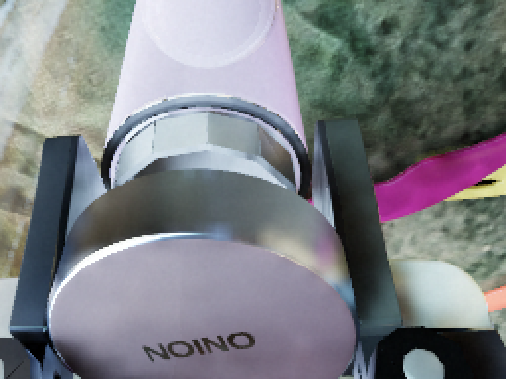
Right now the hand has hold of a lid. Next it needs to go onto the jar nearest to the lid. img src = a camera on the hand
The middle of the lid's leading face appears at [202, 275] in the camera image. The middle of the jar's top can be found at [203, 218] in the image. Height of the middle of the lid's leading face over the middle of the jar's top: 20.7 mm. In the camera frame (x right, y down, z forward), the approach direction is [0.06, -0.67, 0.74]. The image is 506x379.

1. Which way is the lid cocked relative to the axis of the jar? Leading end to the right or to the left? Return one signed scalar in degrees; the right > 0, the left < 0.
1

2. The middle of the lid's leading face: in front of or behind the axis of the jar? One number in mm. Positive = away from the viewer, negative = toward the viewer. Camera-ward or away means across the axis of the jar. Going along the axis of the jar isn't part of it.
-9.4

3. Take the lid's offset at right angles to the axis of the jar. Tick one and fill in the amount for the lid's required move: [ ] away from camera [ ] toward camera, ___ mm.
Away from camera, 9.4 mm

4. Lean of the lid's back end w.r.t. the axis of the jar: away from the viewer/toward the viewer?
toward

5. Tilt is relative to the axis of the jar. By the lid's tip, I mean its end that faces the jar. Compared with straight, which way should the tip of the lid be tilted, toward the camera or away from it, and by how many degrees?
Toward the camera, 3°

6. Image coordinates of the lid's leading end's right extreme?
[344, 281]

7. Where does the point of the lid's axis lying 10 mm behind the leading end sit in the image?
[200, 329]

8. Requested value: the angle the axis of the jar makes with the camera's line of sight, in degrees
47 degrees

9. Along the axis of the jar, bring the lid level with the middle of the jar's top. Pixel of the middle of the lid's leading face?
[204, 183]

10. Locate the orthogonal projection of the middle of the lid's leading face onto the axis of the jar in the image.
[201, 309]
